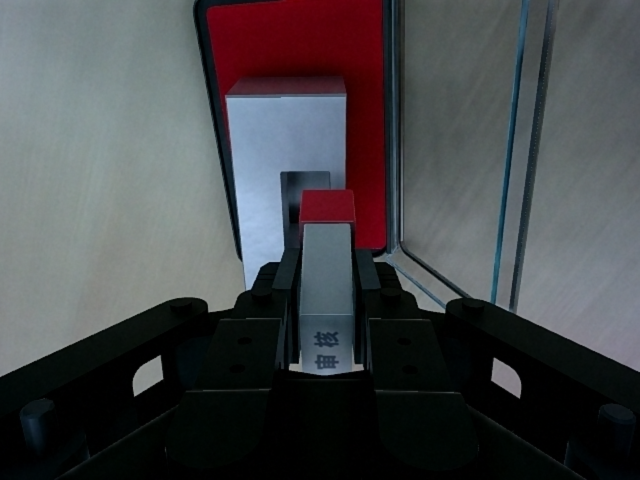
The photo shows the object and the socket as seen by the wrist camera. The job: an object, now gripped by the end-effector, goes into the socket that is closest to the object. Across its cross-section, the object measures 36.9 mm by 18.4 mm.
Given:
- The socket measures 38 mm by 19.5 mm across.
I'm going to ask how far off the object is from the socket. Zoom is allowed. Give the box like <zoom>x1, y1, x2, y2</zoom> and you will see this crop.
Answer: <zoom>160, 100, 490, 430</zoom>
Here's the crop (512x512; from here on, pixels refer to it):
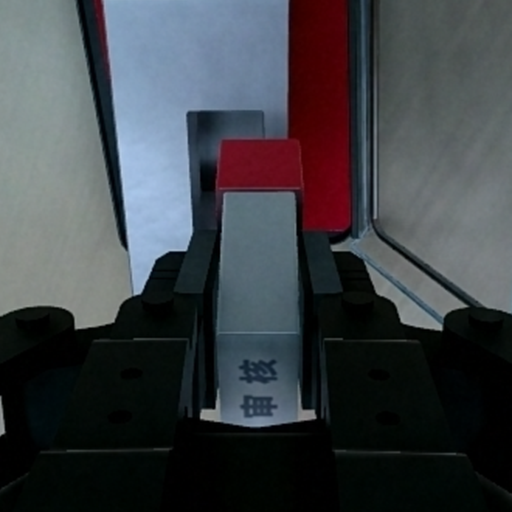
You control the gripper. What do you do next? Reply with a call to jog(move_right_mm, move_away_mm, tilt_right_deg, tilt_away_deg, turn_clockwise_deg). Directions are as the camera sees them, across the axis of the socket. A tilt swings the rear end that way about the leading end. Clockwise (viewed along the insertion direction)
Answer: jog(-8.6, -0.1, 1, -6, 0)
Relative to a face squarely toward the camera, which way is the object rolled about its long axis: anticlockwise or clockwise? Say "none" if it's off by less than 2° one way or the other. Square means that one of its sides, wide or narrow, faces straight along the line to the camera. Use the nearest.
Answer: none
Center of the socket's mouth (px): x=227, y=179
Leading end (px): x=260, y=205
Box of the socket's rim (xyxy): [186, 109, 264, 243]
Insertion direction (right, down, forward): [0.01, -0.47, 0.88]
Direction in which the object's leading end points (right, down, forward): [0.02, -0.55, 0.83]
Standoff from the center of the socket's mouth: 14.2 mm
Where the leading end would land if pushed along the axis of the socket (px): x=260, y=180
